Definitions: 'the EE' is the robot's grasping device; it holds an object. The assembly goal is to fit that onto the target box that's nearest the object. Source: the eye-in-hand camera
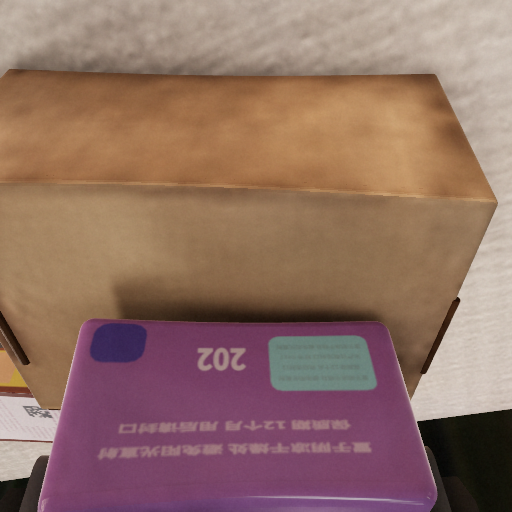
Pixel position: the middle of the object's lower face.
[238, 387]

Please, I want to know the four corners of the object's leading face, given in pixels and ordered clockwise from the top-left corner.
[83, 313], [387, 310], [349, 440], [127, 445]

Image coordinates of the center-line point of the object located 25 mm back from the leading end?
[238, 483]

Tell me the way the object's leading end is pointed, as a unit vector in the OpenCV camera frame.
[-0.03, -0.67, 0.74]

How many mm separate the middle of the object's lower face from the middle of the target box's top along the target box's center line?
5.1 mm

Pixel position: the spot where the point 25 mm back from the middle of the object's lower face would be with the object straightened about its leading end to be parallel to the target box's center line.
[228, 485]

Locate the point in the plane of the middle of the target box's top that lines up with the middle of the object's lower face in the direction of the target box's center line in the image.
[239, 370]

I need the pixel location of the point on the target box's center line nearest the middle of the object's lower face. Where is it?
[206, 352]

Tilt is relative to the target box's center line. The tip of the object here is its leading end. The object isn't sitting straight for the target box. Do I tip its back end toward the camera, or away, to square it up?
Away

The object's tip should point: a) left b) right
b

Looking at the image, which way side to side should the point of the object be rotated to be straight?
Right

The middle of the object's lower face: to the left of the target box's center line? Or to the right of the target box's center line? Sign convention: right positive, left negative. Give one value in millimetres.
8.9

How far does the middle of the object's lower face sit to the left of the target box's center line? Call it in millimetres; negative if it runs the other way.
-8.9

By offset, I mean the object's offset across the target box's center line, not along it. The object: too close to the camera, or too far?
Too far

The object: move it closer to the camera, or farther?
Closer

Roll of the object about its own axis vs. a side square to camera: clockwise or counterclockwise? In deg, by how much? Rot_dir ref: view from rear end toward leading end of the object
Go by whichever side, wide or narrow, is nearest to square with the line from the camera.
counterclockwise, 1°

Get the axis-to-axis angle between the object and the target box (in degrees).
6°
